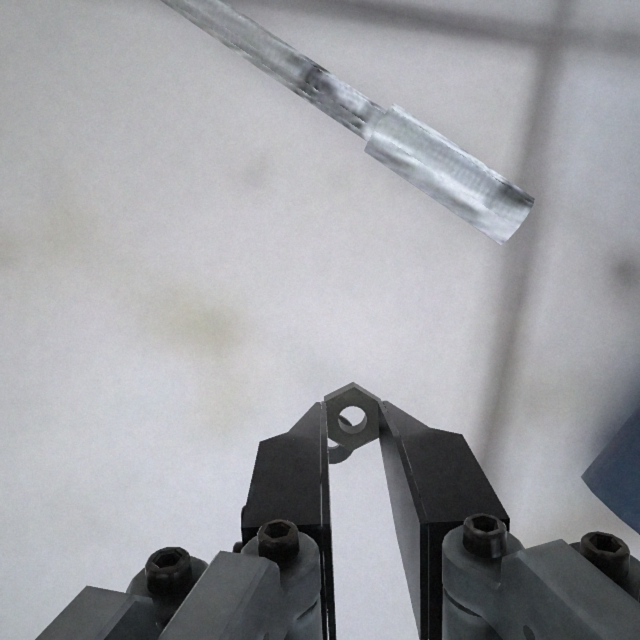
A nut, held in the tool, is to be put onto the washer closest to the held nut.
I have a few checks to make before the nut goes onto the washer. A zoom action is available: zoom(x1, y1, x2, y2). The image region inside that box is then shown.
zoom(240, 300, 440, 500)
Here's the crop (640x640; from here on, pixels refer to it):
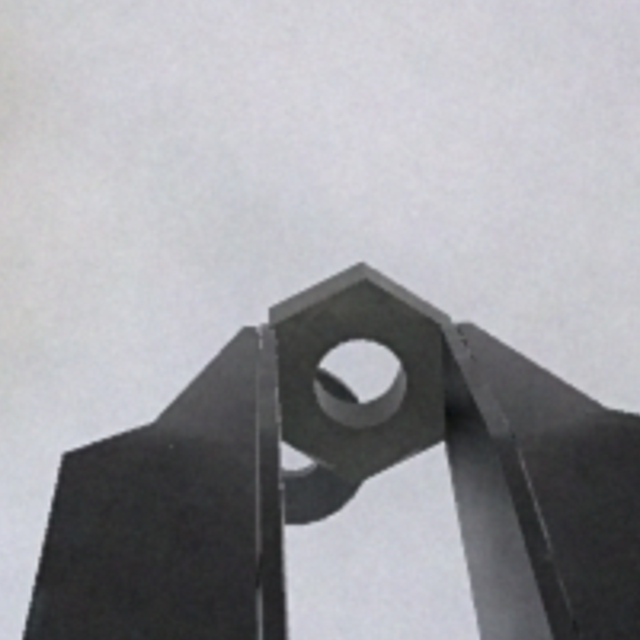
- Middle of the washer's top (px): (292, 447)
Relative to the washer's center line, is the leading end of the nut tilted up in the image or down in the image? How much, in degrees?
Up, 10°
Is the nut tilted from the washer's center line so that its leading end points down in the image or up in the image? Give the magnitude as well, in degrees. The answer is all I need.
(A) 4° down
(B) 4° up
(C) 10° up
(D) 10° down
C
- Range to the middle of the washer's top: 14.7 cm
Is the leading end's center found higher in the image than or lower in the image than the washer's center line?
Higher
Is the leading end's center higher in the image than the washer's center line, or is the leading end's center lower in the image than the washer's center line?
Higher
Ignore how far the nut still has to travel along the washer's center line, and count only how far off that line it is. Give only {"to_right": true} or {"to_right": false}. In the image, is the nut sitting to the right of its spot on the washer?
{"to_right": true}
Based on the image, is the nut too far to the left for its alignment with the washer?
No
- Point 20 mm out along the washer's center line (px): (291, 503)
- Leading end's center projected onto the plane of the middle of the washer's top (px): (353, 348)
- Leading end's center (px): (355, 359)
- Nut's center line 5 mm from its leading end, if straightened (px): (358, 368)
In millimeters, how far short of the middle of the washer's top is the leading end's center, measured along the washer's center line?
Can't tell exactly when looking along the axis: about 4 to 19 mm. A look from the side would settle it.
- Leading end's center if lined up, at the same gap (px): (291, 462)
